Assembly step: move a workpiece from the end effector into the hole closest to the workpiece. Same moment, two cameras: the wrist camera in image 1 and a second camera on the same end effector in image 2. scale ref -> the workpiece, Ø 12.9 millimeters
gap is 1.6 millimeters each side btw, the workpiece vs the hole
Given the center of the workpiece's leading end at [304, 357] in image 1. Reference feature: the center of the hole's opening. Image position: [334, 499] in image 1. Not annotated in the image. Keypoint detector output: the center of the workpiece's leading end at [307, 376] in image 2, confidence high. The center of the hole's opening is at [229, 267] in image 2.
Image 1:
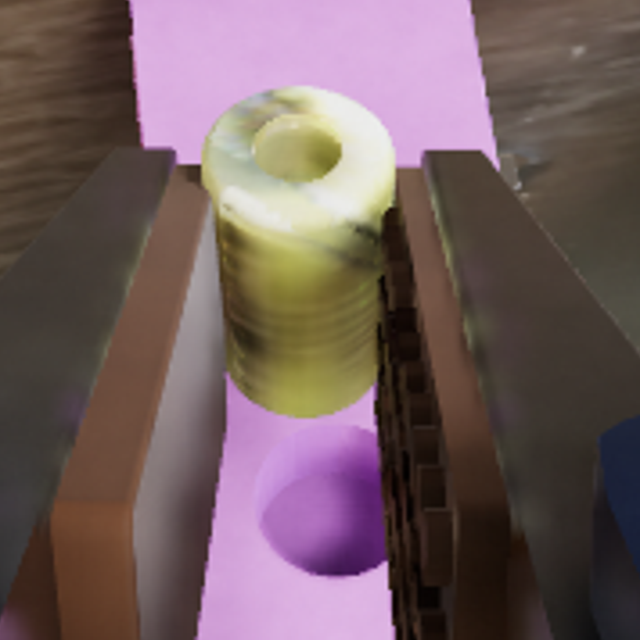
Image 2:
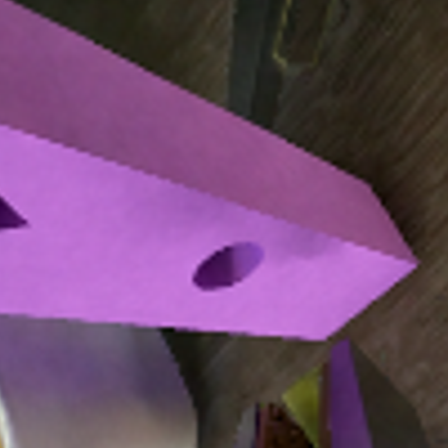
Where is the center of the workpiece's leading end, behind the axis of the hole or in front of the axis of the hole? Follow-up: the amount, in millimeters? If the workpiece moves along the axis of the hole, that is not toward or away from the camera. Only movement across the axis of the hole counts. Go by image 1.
1.5 mm behind
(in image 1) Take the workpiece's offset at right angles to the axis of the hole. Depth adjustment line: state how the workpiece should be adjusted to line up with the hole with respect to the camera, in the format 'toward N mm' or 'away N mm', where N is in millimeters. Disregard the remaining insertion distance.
toward 1.5 mm
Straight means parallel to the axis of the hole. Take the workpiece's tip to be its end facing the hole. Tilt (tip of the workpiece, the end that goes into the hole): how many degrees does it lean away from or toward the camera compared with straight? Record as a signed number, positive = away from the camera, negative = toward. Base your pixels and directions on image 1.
-11°
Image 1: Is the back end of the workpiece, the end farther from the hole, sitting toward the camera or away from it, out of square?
Away from it
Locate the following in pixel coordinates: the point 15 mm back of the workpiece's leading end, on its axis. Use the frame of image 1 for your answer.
[301, 229]
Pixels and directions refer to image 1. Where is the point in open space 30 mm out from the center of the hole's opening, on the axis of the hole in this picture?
[342, 369]
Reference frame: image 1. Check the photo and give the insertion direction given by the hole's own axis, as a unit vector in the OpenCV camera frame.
[-0.02, 0.31, 0.95]
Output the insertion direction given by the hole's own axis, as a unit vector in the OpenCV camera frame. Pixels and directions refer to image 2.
[-0.47, -0.83, 0.29]
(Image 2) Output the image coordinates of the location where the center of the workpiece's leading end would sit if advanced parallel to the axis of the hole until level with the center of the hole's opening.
[243, 260]
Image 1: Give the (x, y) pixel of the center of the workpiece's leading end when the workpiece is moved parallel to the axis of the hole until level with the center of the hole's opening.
[304, 484]
